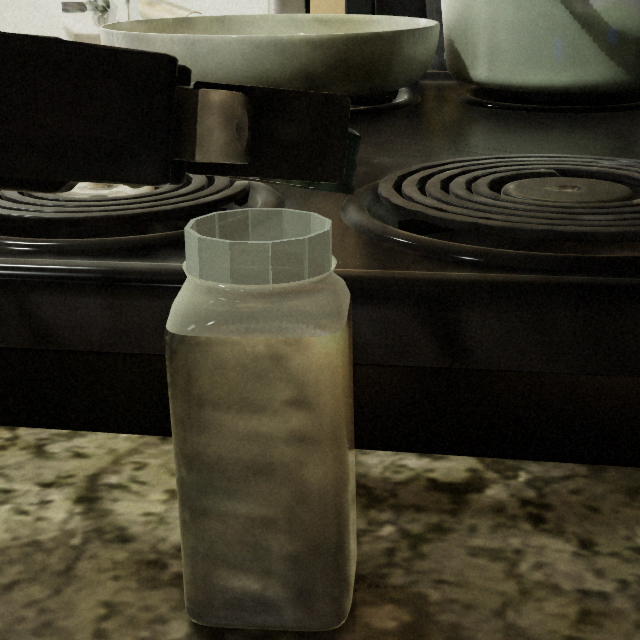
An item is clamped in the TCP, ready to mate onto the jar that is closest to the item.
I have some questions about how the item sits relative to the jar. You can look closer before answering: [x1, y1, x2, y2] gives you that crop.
[100, 30, 370, 300]
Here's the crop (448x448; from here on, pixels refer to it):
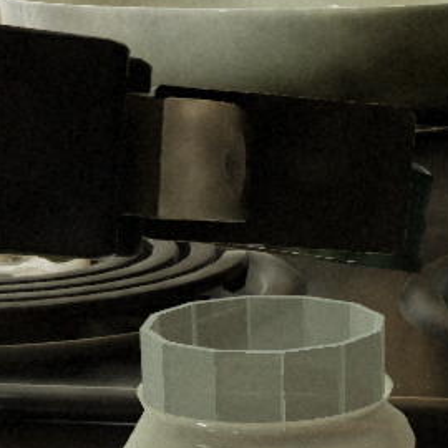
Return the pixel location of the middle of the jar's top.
(263, 322)
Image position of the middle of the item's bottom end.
(280, 253)
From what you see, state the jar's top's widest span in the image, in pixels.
242
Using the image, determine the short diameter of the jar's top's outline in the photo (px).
58
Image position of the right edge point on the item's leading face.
(421, 274)
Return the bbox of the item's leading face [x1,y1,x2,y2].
[138, 232, 421, 274]
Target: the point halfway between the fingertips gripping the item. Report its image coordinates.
(369, 190)
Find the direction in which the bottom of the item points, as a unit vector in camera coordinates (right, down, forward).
[-0.15, 0.98, 0.11]
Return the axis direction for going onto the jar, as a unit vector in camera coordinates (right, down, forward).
[0.01, 0.95, 0.32]
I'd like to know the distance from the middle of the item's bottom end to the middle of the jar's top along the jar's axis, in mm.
10.8
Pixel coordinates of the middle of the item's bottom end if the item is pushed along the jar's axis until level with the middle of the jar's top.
(281, 320)
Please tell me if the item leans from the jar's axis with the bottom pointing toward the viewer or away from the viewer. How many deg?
12° toward
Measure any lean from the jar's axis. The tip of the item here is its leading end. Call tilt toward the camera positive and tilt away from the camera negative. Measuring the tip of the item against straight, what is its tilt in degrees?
+12°
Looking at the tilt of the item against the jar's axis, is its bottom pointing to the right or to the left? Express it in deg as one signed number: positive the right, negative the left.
-9
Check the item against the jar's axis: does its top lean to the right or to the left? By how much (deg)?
9° right
